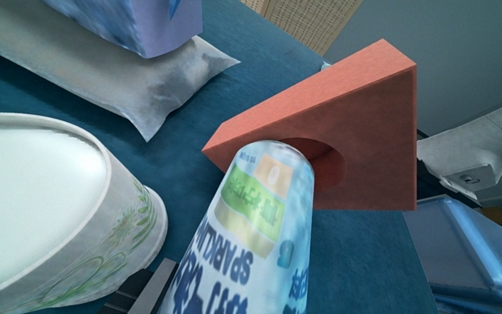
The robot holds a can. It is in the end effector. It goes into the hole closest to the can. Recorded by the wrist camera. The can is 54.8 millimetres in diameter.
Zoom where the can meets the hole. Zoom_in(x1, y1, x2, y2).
zoom_in(100, 24, 390, 314)
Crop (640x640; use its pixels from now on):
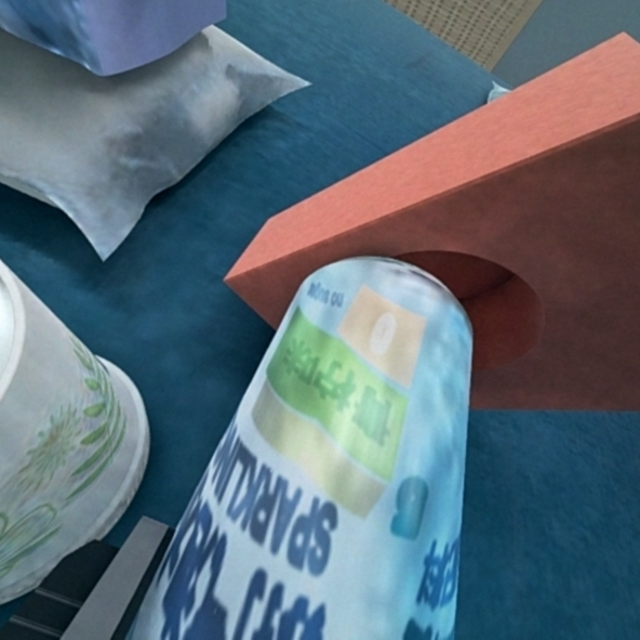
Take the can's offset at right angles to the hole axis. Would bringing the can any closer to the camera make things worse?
Yes
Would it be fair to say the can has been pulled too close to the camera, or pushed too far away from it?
pulled
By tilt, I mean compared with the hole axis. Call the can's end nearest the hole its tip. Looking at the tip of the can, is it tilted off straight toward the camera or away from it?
Toward
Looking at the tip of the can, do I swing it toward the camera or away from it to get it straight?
Away
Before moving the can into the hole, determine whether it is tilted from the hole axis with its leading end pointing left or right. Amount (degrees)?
right, 1 degree
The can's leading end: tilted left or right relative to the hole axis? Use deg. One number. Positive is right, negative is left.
1
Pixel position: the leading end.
(382, 310)
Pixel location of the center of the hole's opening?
(436, 321)
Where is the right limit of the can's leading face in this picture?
(460, 326)
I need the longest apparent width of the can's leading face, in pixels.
154 px
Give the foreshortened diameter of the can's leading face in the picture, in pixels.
92 px
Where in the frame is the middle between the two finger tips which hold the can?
(281, 639)
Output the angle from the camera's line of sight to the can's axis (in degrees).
53 degrees
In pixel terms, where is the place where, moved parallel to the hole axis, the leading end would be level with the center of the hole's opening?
(383, 307)
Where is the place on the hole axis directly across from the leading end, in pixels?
(436, 324)
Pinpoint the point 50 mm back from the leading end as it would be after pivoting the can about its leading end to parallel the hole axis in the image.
(338, 474)
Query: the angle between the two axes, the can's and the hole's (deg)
2 degrees
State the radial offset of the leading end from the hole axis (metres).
0.0175 m
